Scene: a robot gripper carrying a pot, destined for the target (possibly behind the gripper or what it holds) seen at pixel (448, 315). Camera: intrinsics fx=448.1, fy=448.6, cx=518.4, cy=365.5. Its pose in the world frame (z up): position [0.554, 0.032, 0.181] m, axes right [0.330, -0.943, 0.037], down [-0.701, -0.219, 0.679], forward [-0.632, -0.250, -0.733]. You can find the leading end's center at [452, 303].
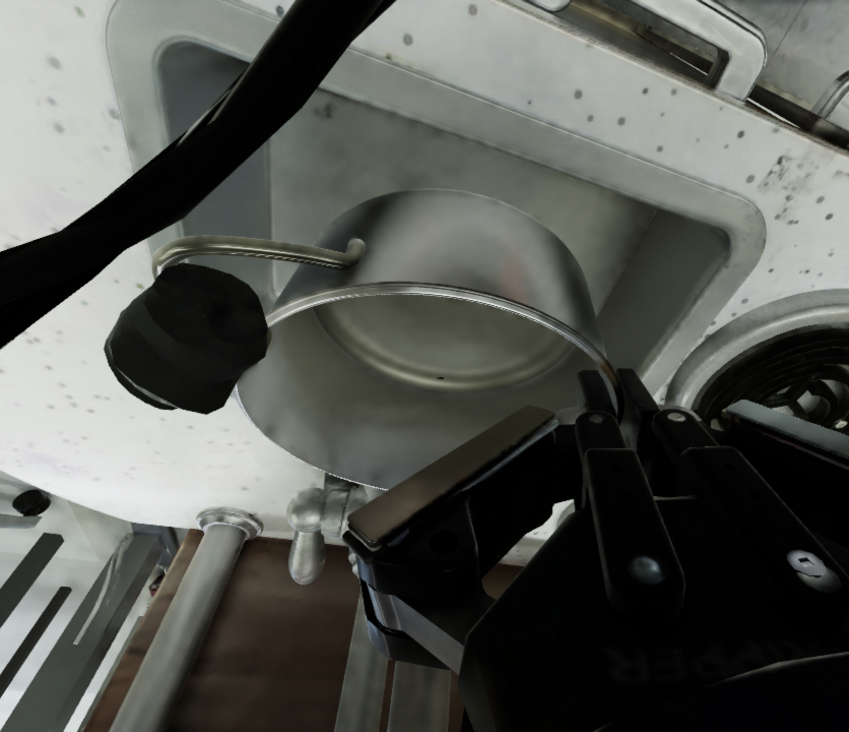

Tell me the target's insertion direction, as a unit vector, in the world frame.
[0.00, 0.00, -1.00]
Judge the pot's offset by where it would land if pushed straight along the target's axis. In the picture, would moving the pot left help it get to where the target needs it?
Yes
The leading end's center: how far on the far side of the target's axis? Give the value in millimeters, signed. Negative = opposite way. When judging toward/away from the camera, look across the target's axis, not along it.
-18
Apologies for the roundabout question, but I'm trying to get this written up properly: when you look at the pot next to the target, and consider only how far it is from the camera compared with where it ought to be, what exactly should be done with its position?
Move it farther from the camera
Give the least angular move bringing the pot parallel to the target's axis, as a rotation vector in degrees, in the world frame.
[-1, 9, 0]
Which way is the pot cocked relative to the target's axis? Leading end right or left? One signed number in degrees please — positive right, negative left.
0
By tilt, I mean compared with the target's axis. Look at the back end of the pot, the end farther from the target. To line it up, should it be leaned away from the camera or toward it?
Toward it
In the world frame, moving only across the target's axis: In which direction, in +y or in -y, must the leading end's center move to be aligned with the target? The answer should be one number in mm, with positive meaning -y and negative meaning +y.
1
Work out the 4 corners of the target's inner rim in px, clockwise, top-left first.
[149, 26], [745, 238], [588, 451], [206, 378]
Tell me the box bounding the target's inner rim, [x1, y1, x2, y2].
[149, 26, 745, 451]
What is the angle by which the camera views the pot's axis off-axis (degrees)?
45 deg
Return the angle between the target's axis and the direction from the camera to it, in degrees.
37 deg
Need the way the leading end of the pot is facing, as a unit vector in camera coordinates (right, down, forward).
[0.00, -0.79, 0.62]
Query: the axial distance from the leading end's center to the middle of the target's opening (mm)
14 mm
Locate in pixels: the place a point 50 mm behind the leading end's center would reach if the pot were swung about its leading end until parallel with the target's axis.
[442, 384]
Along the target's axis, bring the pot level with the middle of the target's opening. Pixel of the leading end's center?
[455, 285]
